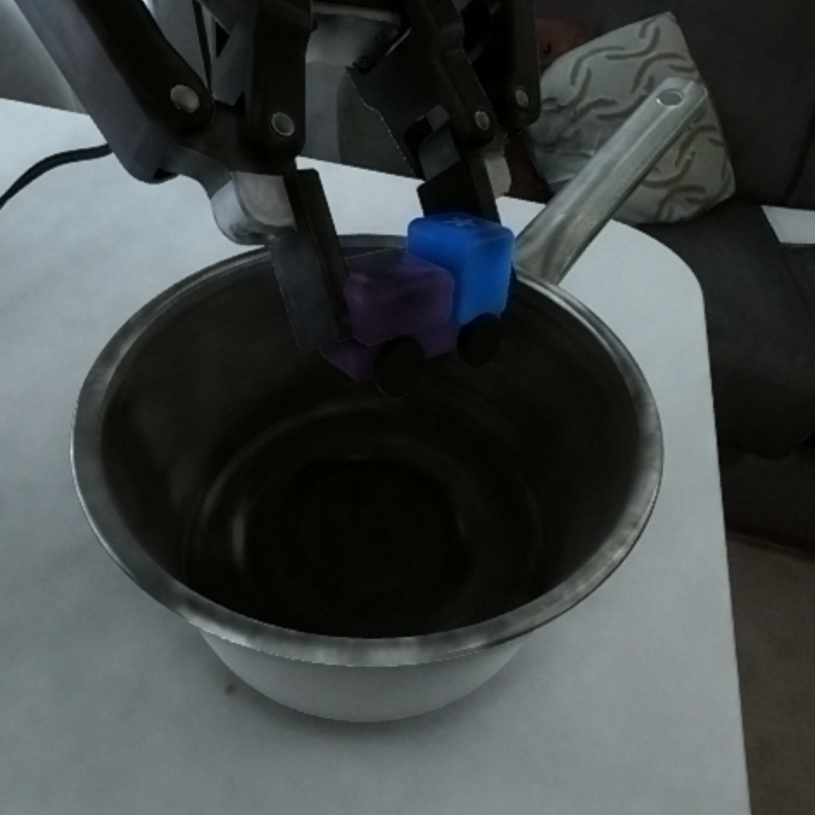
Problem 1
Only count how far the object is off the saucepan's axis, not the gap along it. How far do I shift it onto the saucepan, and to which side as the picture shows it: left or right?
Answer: 10 mm to the left
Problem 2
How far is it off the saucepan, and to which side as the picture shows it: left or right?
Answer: 10 mm to the right
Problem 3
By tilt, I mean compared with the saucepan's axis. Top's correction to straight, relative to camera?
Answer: 14° toward the camera.
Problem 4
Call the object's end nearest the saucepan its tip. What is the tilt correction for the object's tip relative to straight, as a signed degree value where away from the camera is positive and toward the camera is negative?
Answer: +14°
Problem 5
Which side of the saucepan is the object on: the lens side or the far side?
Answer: the lens side
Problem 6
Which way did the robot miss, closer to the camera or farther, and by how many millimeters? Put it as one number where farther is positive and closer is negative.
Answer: -3 mm
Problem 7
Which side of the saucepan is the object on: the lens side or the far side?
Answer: the lens side
